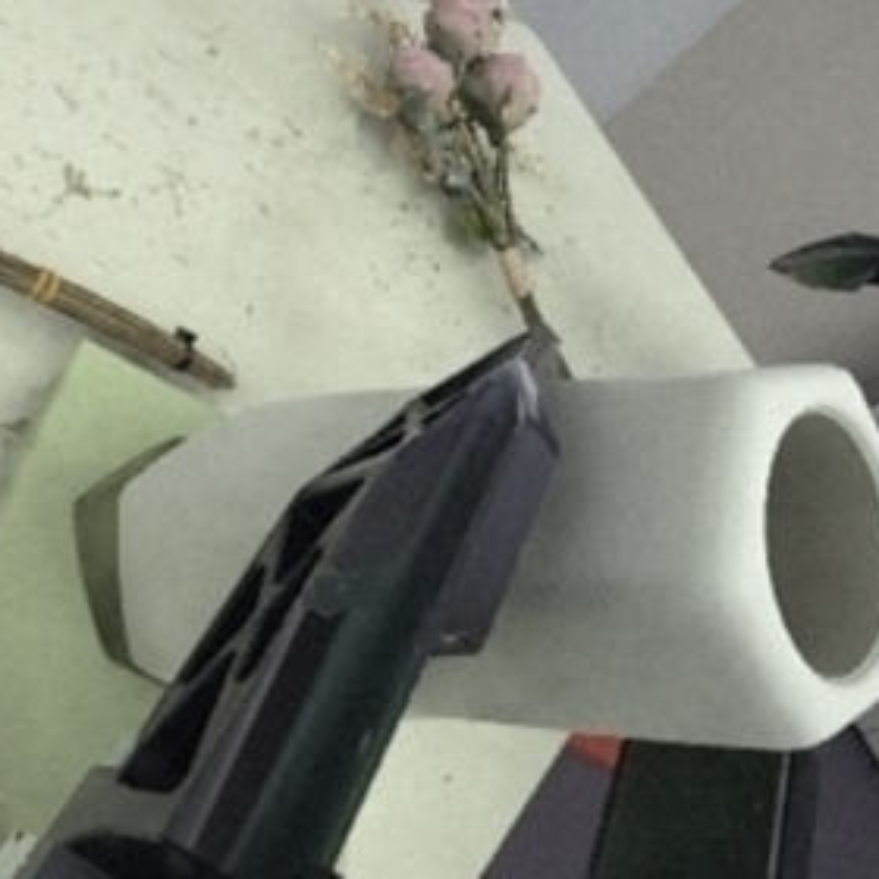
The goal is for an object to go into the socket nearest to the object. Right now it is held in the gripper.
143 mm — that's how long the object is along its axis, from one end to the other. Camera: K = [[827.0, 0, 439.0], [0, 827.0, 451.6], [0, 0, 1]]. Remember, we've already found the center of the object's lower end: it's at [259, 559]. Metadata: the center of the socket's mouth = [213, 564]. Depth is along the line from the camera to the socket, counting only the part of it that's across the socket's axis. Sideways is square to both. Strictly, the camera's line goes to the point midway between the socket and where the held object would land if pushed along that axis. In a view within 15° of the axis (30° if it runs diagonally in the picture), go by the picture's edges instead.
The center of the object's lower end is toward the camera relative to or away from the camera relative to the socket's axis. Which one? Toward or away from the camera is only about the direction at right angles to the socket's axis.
Toward
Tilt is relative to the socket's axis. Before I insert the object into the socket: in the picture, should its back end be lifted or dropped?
Lifted
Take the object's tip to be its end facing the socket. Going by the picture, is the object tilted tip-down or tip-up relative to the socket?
tip-up
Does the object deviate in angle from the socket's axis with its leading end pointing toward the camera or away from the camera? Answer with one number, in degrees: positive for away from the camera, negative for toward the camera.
+17.4
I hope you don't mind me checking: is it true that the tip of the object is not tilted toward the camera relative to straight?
Yes
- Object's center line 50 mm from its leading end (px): [374, 556]
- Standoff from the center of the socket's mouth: 20 mm
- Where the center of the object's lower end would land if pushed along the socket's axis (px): [219, 588]
